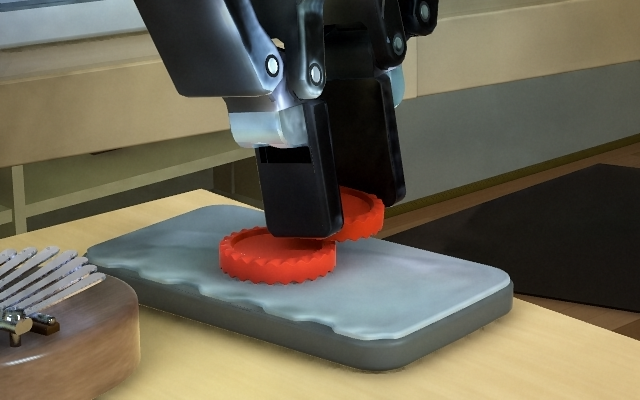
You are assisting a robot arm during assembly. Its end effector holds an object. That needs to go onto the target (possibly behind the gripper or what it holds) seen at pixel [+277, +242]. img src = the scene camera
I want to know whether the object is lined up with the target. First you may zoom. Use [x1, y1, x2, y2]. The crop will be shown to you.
[190, 40, 550, 400]
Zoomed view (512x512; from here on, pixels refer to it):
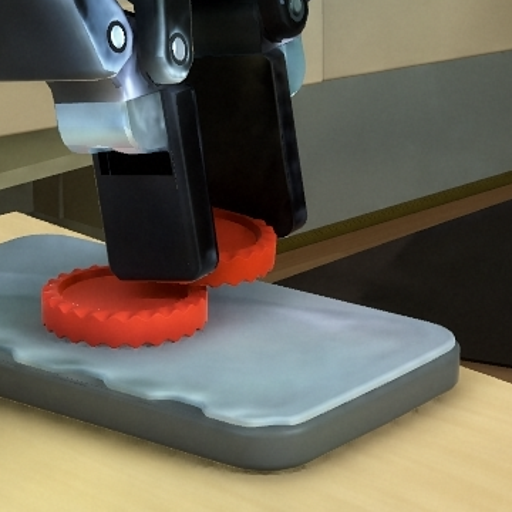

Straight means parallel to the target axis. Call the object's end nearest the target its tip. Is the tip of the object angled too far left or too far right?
Too far left

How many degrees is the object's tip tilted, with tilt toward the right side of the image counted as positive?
-3.9°

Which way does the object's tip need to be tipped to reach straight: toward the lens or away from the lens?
Toward the lens, by 2.1°.

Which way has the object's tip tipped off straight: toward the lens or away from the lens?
Away from the lens, by 2.1°.

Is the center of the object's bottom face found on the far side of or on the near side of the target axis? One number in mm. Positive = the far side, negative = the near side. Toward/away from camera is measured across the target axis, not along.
10.4

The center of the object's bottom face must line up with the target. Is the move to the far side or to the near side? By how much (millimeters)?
near side, 10.4 mm
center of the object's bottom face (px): [193, 259]
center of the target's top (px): [124, 287]
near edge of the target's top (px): [123, 315]
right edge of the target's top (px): [208, 287]
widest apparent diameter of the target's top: 165 px
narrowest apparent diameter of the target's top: 54 px
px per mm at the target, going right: 5.2
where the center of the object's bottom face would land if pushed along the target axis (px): [193, 270]
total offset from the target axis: 16.9 mm
